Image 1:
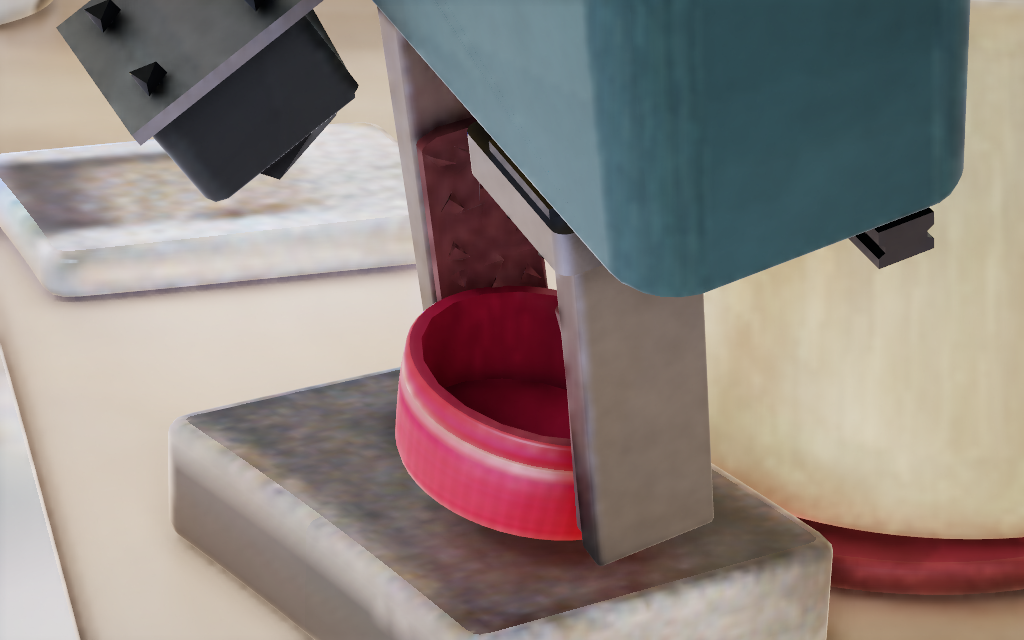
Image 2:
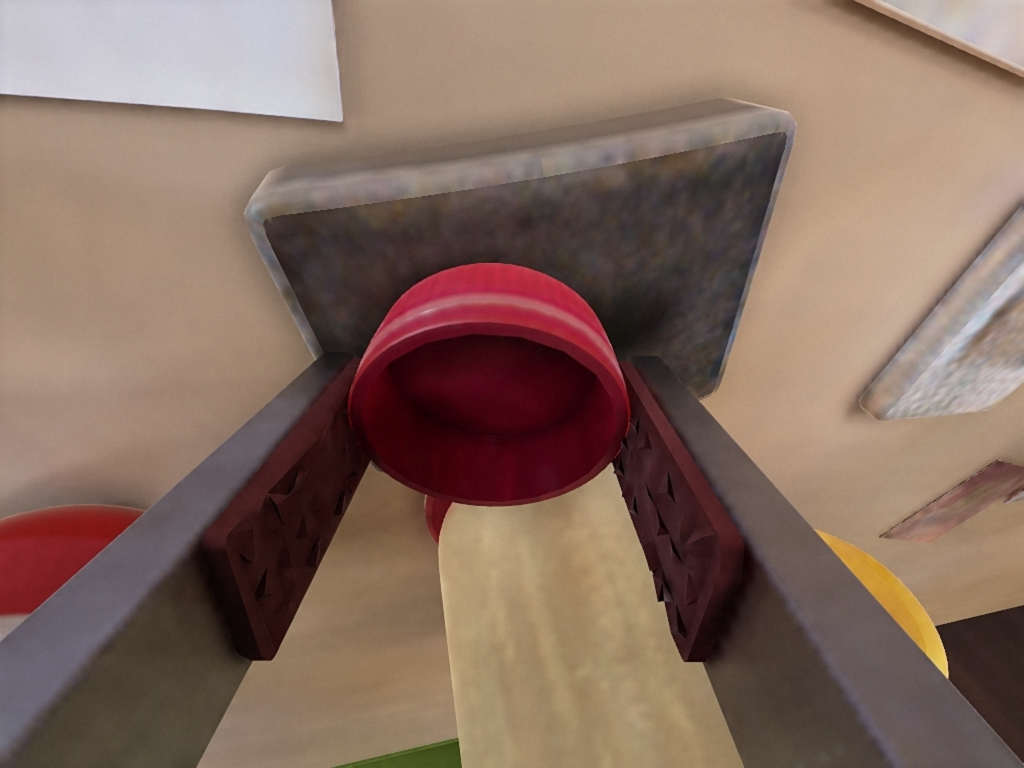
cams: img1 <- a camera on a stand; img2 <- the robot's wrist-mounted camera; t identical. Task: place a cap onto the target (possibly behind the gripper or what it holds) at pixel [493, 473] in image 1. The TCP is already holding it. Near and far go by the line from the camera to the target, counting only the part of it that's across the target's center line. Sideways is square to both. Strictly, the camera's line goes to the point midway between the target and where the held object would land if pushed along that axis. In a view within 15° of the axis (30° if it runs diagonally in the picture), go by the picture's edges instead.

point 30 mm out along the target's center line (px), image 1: (499, 282)
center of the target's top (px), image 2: (551, 334)
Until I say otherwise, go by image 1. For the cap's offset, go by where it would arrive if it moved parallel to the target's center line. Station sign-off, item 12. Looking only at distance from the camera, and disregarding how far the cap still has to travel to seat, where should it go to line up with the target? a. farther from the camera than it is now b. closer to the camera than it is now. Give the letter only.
a
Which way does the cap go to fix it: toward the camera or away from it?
Away from the camera, 12 mm.
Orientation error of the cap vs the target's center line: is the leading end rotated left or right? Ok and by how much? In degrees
left, 9°
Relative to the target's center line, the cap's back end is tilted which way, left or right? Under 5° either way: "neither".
right
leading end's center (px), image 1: (529, 463)
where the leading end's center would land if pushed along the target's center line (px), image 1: (527, 508)
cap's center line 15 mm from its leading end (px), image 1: (548, 376)
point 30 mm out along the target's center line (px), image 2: (612, 447)
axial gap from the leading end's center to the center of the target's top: 7 mm
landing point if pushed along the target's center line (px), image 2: (486, 337)
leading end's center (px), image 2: (494, 359)
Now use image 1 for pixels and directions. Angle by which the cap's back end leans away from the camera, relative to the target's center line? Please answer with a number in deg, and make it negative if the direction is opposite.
-10
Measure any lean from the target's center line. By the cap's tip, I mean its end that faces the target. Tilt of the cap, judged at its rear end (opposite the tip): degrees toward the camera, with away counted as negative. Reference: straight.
10°
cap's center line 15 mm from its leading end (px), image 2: (490, 423)
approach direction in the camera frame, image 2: [-0.23, -0.63, 0.74]
